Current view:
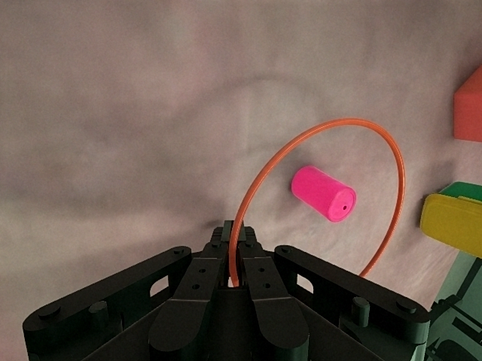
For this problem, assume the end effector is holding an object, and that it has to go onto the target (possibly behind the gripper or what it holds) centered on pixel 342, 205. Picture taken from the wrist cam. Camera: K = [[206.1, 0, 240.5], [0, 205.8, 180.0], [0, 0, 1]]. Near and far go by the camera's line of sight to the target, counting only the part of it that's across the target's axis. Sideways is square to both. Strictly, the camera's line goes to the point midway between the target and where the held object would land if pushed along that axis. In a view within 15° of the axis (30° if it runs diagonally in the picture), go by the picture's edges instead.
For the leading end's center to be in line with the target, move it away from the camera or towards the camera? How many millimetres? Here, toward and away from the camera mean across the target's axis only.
7.1 mm away

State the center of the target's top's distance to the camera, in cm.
16.5 cm

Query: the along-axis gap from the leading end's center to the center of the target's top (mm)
6.1

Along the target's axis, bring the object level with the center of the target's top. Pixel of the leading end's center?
(321, 224)

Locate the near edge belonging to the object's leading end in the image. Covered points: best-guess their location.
(249, 184)

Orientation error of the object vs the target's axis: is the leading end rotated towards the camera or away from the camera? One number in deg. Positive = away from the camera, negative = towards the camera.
2

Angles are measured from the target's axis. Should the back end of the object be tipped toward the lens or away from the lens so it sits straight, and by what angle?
Away from the lens, 2°

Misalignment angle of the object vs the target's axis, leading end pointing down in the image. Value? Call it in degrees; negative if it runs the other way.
3

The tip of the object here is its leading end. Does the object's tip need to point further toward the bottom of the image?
No

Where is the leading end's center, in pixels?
(328, 229)

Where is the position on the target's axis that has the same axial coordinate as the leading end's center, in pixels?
(349, 209)

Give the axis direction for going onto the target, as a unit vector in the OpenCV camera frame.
[-0.39, -0.35, 0.85]
